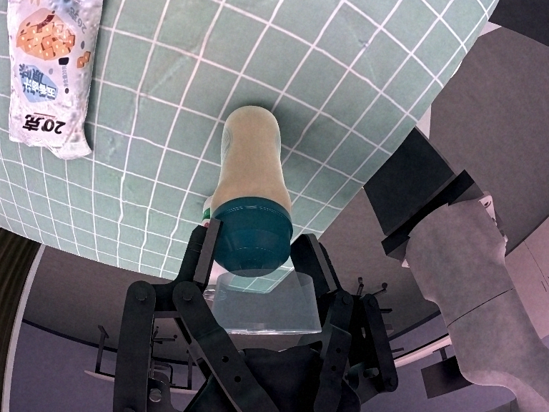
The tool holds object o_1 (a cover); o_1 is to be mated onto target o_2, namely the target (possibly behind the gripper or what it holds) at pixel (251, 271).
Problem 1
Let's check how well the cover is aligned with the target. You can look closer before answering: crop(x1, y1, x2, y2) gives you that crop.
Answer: crop(180, 210, 320, 350)
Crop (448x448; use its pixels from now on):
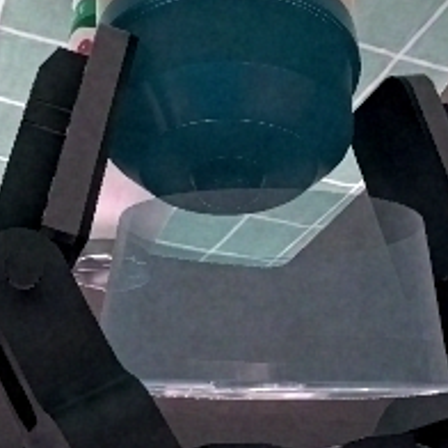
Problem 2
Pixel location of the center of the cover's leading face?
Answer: [271, 228]
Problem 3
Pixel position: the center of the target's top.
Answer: [229, 195]
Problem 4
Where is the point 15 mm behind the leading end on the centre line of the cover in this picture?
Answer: [270, 323]
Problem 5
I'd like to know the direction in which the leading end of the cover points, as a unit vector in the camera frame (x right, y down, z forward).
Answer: [-0.01, -0.87, 0.49]
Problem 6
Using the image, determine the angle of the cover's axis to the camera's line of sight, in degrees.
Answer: 77
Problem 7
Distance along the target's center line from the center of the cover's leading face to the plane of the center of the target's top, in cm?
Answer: 0.6 cm
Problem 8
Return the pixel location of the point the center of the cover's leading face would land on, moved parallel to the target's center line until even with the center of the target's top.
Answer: [268, 193]
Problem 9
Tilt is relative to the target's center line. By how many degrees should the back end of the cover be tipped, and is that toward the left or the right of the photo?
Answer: 4°, toward the right.
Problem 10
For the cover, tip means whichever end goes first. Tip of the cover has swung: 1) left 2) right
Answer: 2
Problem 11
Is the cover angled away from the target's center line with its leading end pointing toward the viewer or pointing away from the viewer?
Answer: toward
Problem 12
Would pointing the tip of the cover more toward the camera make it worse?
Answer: Yes
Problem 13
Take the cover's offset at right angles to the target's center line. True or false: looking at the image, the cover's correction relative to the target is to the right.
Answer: False
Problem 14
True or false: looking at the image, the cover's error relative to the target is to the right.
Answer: True
